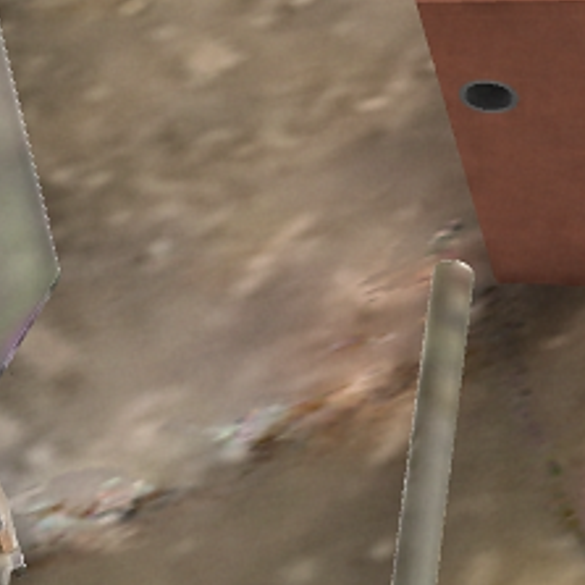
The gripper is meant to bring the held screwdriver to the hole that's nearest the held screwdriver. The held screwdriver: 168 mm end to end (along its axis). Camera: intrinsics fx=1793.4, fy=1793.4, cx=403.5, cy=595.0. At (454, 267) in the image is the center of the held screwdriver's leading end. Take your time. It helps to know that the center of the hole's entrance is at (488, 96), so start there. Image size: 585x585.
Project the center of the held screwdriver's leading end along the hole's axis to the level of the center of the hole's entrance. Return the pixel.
(478, 94)
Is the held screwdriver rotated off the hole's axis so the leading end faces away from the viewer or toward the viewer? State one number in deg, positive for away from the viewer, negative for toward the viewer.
1
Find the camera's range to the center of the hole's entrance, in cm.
25.9 cm
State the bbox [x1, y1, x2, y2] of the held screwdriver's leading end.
[433, 256, 474, 278]
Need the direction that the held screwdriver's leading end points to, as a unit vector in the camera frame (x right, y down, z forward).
[0.14, -0.94, 0.32]
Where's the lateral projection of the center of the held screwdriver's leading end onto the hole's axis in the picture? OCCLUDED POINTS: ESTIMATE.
(465, 269)
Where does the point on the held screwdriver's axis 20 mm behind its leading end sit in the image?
(433, 401)
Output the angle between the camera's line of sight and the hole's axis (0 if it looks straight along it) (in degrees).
56
